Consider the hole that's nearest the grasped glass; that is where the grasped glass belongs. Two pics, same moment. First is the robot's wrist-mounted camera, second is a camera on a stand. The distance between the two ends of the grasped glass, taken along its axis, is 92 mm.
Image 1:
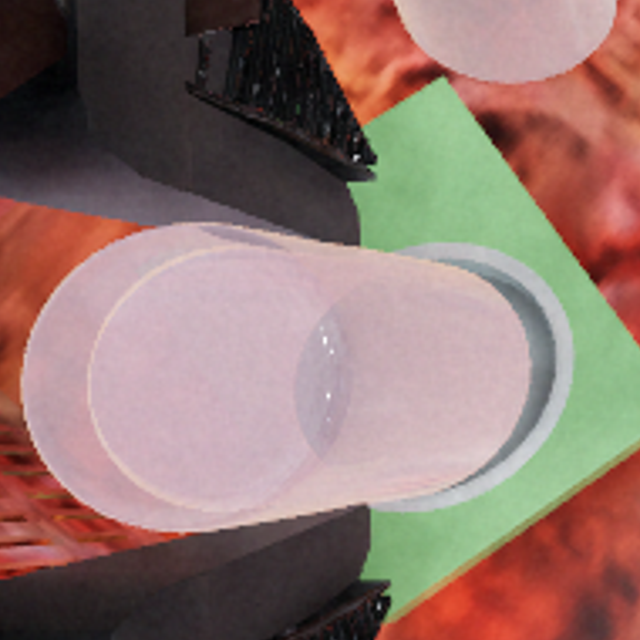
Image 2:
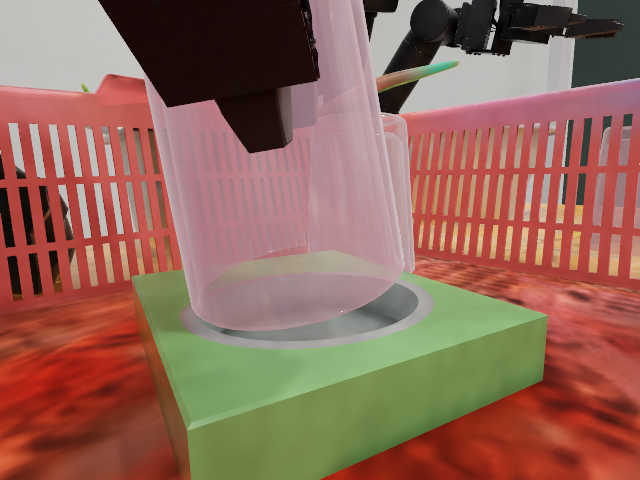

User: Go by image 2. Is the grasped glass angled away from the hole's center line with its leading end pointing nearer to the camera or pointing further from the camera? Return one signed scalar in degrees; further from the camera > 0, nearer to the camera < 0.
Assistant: +9.2
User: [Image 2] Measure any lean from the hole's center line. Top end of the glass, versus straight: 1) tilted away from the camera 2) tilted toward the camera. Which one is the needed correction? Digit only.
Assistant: 1
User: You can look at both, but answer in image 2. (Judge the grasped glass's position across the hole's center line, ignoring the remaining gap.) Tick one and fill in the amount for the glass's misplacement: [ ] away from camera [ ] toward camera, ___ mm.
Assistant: Toward camera, 3 mm
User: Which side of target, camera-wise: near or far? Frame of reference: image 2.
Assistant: Near.
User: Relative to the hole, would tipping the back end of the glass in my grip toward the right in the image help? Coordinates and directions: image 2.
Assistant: Yes
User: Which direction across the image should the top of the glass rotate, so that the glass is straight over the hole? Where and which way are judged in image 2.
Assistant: Right
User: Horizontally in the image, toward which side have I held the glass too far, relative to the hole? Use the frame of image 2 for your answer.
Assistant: The left.
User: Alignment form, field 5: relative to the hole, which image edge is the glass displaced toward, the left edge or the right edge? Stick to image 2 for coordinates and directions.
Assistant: Left edge
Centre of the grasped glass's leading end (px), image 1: [409, 380]
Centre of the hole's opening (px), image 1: [427, 374]
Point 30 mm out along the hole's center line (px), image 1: [392, 351]
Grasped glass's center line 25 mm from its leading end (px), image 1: [364, 381]
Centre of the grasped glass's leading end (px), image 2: [301, 277]
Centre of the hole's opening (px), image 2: [311, 299]
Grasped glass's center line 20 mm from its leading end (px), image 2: [290, 215]
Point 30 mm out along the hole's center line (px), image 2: [308, 205]
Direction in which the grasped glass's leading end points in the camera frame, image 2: [0.15, 0.93, 0.32]
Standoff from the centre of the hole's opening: 8 mm
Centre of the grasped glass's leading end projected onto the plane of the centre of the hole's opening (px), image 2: [302, 302]
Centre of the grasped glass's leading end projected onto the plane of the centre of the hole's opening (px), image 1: [417, 385]
